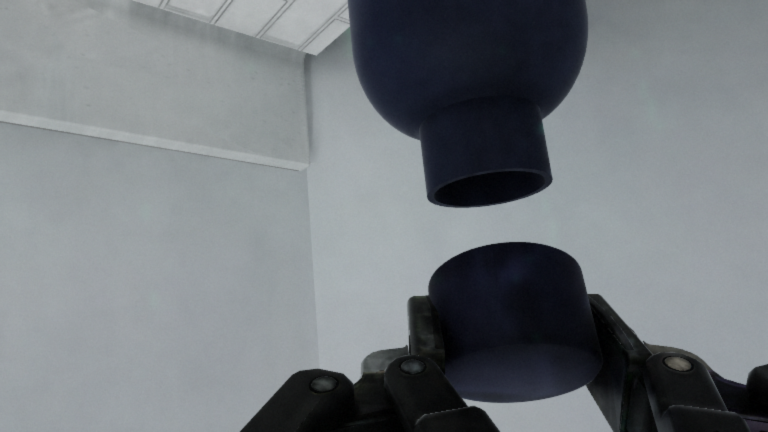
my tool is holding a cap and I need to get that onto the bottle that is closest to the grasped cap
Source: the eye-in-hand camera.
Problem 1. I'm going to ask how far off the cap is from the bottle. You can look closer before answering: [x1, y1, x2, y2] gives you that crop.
[370, 130, 650, 410]
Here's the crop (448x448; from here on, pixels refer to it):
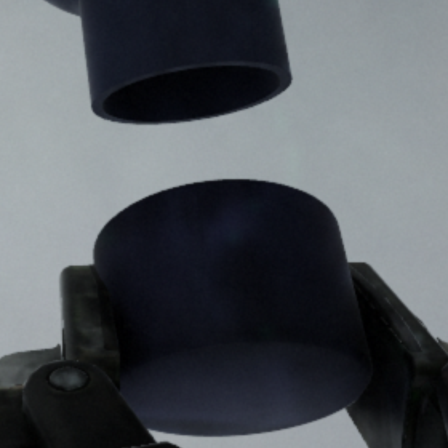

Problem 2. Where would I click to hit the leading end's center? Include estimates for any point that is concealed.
(213, 243)

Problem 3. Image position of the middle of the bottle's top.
(190, 96)

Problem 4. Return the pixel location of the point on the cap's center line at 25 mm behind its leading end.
(233, 379)

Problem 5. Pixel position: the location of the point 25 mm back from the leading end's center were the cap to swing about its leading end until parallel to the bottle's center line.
(235, 389)

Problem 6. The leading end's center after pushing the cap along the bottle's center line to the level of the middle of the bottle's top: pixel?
(191, 95)

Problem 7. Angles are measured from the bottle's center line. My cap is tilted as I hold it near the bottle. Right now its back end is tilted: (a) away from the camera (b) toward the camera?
b

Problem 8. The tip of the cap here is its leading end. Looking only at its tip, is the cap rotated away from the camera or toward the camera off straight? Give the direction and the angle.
Away from the camera, 22°

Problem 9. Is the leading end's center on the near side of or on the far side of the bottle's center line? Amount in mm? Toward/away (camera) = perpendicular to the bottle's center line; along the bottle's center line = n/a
near side, 0.2 mm

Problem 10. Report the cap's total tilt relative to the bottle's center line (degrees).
22°
